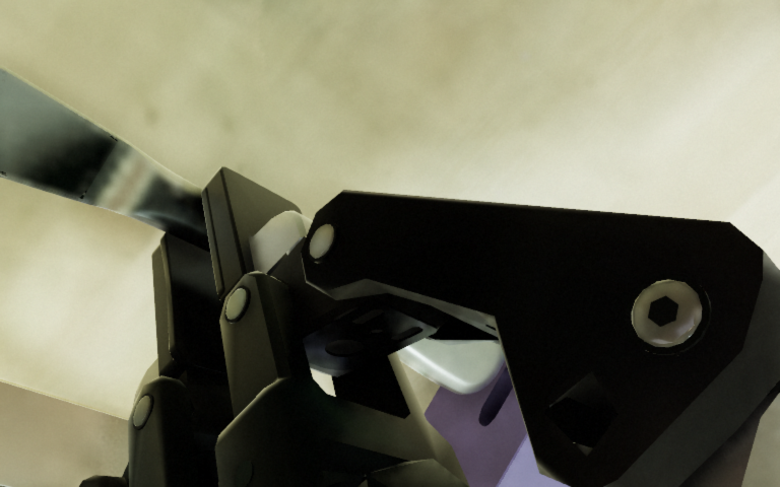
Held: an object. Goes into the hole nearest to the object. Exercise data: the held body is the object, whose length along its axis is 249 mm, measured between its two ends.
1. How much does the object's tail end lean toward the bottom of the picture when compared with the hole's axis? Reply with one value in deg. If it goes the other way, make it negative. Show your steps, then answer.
Leading end at (497, 367)
50 mm back along its center line: (383, 310)
If it were straight, that would be at (381, 306)
The difference has a component of 2.3 px toward the bottom of the picture
At about 3.8 px/mm, that's 2.3 / 3.8 = 0.6 mm
Its tail end leans asin(0.6 / 50) = 1° that way, so its leading end points toward the top of the picture
Answer: 1
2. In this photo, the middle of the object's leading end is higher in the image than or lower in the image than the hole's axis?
Higher
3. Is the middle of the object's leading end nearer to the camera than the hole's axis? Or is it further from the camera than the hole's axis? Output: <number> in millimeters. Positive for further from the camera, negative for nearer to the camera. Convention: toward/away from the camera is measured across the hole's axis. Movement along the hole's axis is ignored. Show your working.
Leading end at (497, 367), hole at (501, 390)
Gap along the axis ≈ 10.5 mm
Pushed straight in, it lands at (518, 377)
Its miss has a component of 9.9 px nearer to the camera
Scale that way ≈ 2.43 px/mm
Offset = 9.9 / 2.43 = 4.1 mm
Answer: -4.1
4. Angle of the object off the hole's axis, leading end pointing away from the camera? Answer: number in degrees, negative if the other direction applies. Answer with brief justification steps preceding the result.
If it were straight, the object would be seen about 43° from end-on
It's seen about 41° from end-on
Its tail end leans 43 - 41 = 2° nearer to the camera, so its leading end points further from the camera
Answer: 2
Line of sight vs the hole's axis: 42 degrees
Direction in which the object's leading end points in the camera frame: [0.70, 0.41, 0.58]
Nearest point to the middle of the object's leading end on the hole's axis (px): (480, 380)
